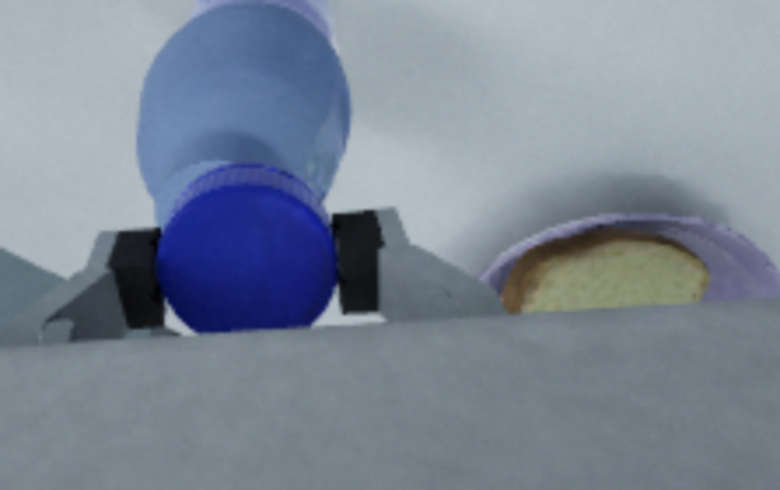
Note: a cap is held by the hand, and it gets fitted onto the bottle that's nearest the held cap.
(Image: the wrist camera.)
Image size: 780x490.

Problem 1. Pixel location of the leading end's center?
(248, 240)
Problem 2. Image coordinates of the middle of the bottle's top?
(222, 223)
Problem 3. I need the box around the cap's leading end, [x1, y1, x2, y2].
[166, 161, 331, 314]
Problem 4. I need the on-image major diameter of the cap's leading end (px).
166
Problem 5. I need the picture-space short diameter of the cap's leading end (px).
153
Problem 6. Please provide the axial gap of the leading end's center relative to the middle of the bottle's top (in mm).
4.3
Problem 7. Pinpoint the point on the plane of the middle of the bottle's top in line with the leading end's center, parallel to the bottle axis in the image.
(249, 231)
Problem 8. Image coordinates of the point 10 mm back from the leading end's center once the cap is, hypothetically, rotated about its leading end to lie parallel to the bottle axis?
(245, 264)
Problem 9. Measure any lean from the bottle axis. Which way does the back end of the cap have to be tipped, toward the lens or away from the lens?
Away from the lens
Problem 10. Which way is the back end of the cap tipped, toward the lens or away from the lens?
Toward the lens
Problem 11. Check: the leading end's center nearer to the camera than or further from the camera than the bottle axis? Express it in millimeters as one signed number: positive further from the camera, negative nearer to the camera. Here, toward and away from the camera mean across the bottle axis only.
1.3
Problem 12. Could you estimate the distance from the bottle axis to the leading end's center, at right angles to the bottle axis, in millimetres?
7.0
